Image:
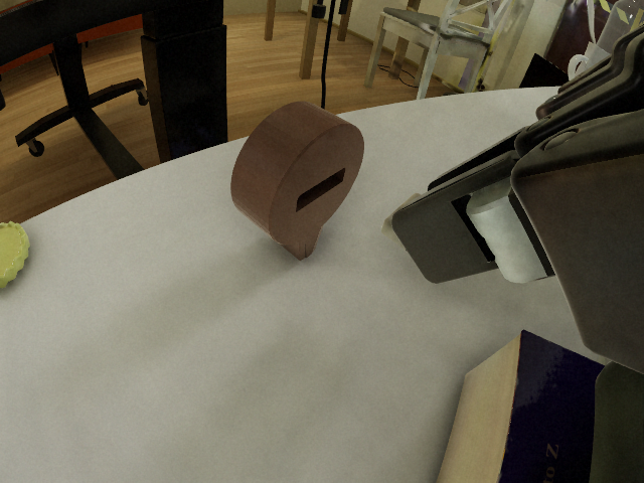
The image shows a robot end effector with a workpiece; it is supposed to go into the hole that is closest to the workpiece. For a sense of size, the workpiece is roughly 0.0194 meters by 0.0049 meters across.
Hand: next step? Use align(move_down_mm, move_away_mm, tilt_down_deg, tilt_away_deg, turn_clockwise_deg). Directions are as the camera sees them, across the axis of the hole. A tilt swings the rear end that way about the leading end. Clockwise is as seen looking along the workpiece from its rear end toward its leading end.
align(7.2, -13.2, 0, 1, 1)
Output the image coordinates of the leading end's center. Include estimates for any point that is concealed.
(398,209)
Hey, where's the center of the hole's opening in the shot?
(322,188)
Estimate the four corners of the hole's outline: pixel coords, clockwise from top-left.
(297,196), (346,166), (342,181), (295,212)
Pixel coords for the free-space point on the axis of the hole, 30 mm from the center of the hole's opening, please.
(411,251)
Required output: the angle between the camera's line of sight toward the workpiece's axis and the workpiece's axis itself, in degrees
77 deg
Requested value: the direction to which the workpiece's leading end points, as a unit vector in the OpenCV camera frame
[-0.74, -0.57, 0.36]
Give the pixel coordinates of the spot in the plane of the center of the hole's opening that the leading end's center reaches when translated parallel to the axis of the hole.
(350,177)
